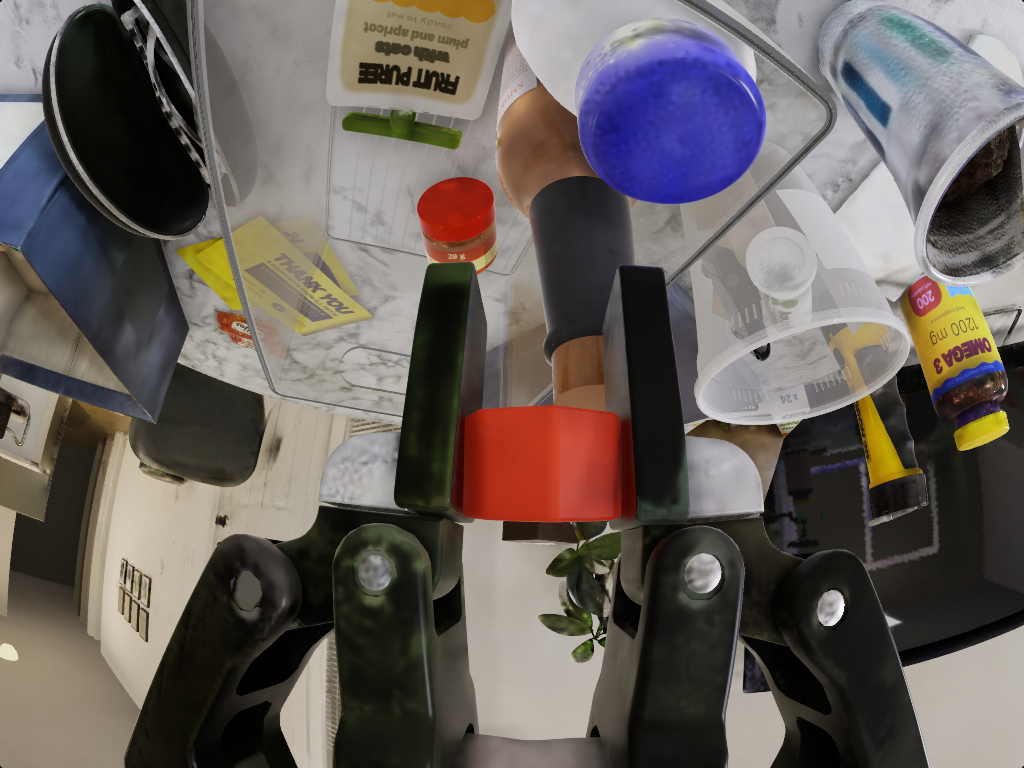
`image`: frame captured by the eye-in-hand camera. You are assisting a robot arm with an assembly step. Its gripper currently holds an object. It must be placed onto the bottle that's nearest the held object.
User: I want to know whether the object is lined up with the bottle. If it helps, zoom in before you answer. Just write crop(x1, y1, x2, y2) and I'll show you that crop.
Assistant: crop(190, 100, 730, 640)
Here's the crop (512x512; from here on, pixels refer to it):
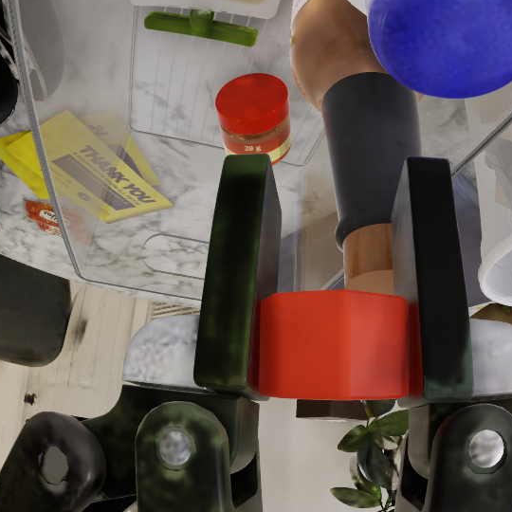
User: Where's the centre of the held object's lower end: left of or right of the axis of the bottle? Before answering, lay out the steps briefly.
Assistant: Leading end at (334,306), bottle at (387,288)
Gap along the axis ≈ 15.2 mm
Pushed straight on, it lands at (334,222)
Its miss has a component of 49.5 px left
Scale that way ≈ 4.93 px/mm
Offset = 49.5 / 4.93 = 10.0 mm
Answer: left
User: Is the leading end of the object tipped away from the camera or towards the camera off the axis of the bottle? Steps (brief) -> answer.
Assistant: Leading end at (334,306)
10 mm back along its center line: (333,371)
If it were straight, that would be at (333,369)
The difference has a component of 2.4 px away from the camera
At about 1.41 px/mm, that's 2.4 / 1.41 = 1.7 mm
Its rear end leans asin(1.7 / 10) = 10° that way, so its leading end points towards the camera
Answer: towards
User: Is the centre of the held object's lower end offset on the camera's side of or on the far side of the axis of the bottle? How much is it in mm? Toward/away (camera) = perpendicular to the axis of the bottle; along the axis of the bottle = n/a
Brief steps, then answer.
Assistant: Leading end at (334,306), bottle at (387,288)
Gap along the axis ≈ 15.2 mm
Pushed straight on, it lands at (334,222)
Its miss has a component of 65.9 px towards the camera
Scale that way ≈ 2.2 px/mm
Offset = 65.9 / 2.2 = 30.0 mm
Answer: 30.0 mm to the camera's side
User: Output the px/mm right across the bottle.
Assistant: 4.2
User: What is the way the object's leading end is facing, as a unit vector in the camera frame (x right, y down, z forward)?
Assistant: [0.02, -0.96, 0.27]
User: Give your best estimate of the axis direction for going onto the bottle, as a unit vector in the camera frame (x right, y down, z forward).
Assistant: [0.03, -0.90, 0.43]
